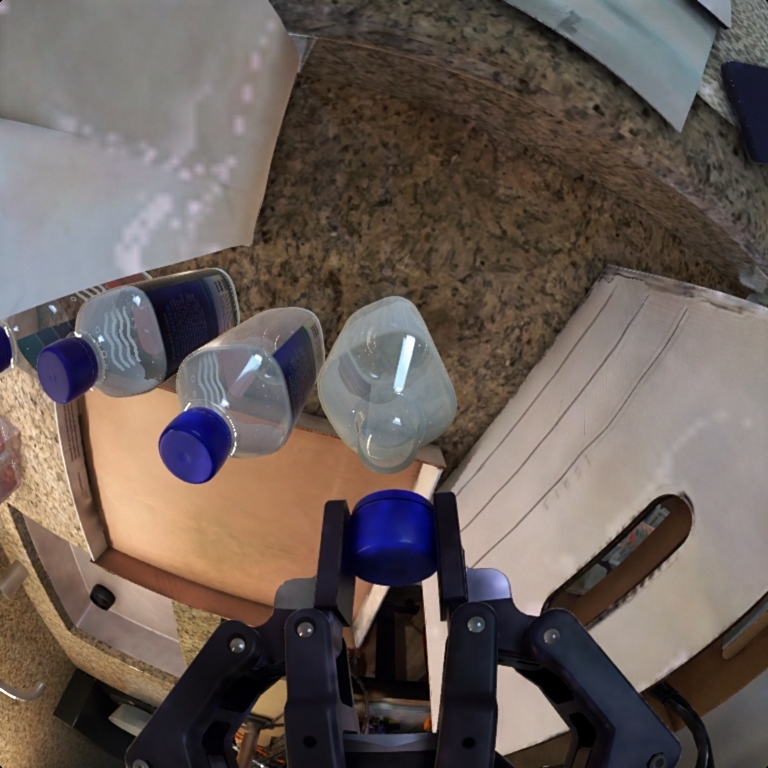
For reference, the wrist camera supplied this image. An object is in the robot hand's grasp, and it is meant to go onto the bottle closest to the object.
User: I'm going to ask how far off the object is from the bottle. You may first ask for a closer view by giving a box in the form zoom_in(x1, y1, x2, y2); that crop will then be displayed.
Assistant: zoom_in(240, 360, 460, 580)
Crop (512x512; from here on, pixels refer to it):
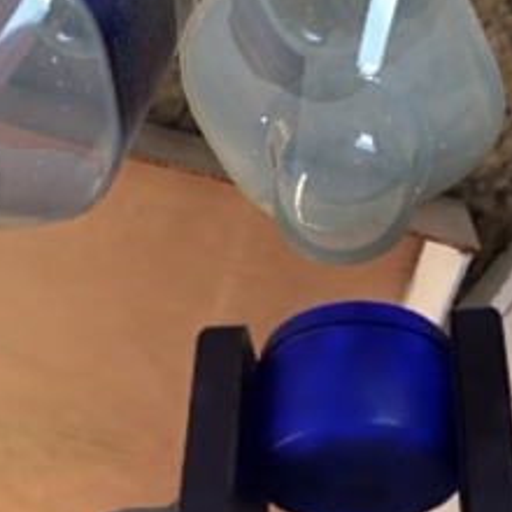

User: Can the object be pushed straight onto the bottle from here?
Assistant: No. Swing the object's back end 12.6° nearer to the camera, pivoting on its leading end. Shift the object 2.1 mm to the left and 12.0 mm nearer to the camera. Then slide it straight on.
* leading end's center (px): [357, 358]
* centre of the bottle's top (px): [342, 208]
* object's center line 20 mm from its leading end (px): [358, 476]
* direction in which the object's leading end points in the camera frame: [0.01, -0.55, 0.83]
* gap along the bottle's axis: 23.5 mm
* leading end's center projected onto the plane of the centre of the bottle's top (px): [356, 268]
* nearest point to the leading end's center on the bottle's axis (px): [342, 294]
